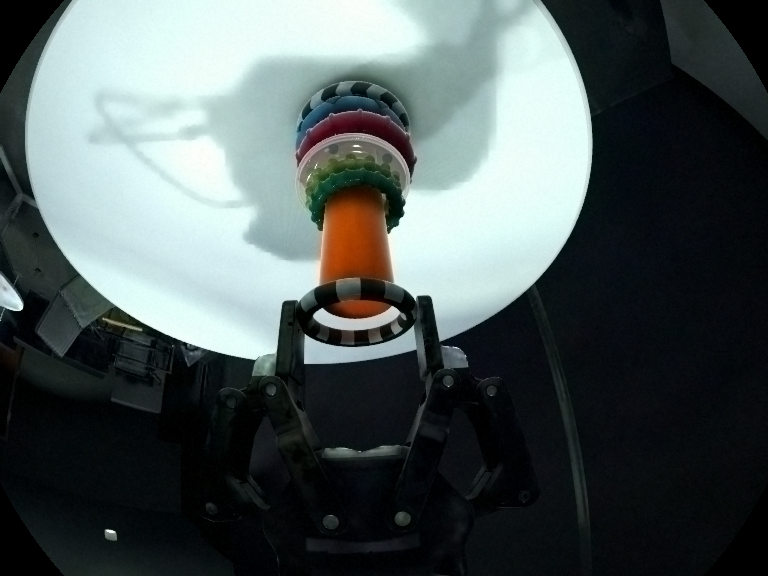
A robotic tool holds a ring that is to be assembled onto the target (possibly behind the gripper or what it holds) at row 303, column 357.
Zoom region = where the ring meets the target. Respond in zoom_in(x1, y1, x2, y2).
zoom_in(290, 200, 470, 380)
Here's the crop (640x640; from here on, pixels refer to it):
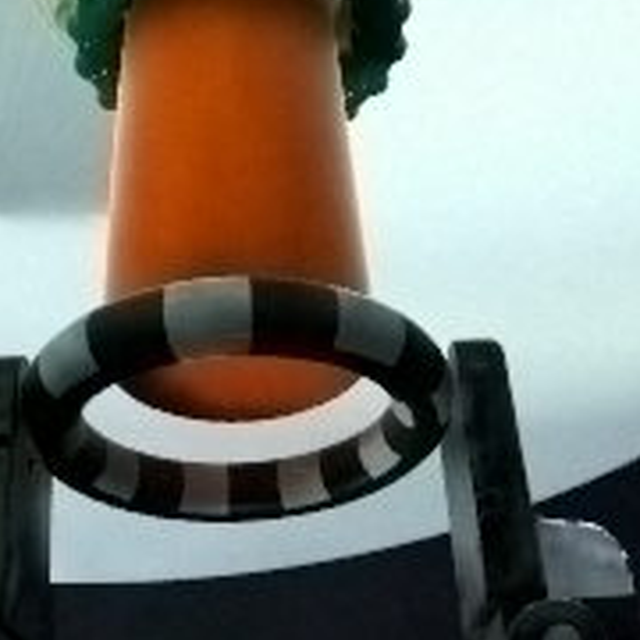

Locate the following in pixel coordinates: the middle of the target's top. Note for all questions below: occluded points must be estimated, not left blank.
[239, 369]

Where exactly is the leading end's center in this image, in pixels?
[235, 387]

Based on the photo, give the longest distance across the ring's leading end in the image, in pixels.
411 px

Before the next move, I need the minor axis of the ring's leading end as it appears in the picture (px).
204 px

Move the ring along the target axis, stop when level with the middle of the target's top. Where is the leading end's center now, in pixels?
[234, 359]

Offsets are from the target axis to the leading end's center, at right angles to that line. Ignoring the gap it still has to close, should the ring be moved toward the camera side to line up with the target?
No

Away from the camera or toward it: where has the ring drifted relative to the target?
Toward it

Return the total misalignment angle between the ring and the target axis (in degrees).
0.5°
